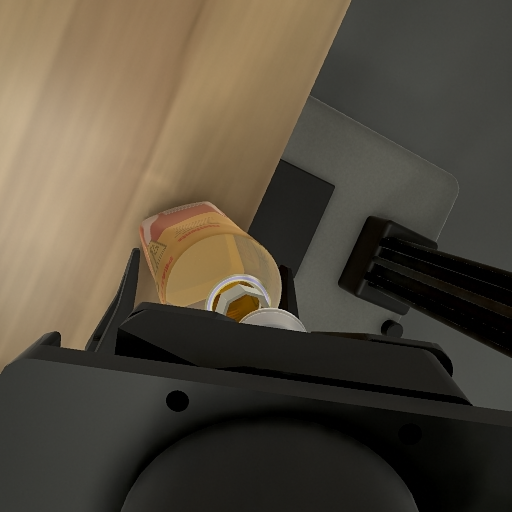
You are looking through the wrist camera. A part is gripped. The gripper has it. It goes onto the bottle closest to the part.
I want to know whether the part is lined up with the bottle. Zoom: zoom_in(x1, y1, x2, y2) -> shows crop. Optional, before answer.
zoom_in(210, 290, 340, 420)
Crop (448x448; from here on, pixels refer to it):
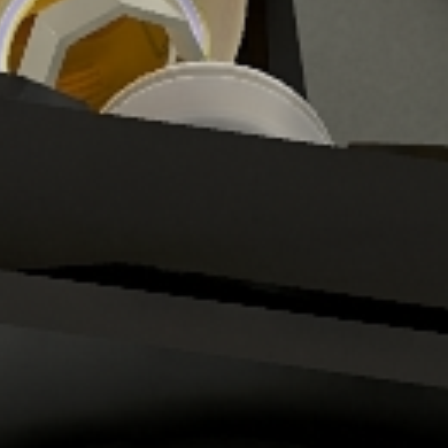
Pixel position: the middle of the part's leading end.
(207, 189)
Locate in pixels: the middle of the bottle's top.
(127, 93)
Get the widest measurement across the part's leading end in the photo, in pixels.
269 px
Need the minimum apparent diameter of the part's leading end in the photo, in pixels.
251 px
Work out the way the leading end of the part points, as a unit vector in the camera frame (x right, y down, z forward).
[0.03, -0.21, 0.98]
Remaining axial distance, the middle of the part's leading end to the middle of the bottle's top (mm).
32.2 mm
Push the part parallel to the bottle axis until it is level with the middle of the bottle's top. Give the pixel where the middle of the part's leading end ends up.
(129, 98)
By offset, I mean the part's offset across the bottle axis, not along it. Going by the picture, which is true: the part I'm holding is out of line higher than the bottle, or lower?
lower
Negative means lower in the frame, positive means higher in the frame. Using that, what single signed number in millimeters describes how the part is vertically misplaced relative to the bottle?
-0.7 mm
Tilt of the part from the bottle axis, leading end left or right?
right
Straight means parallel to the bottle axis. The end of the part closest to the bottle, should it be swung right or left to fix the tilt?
It should be swung left.
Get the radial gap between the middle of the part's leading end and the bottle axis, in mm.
0.8 mm
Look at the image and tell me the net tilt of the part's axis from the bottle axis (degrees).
18°
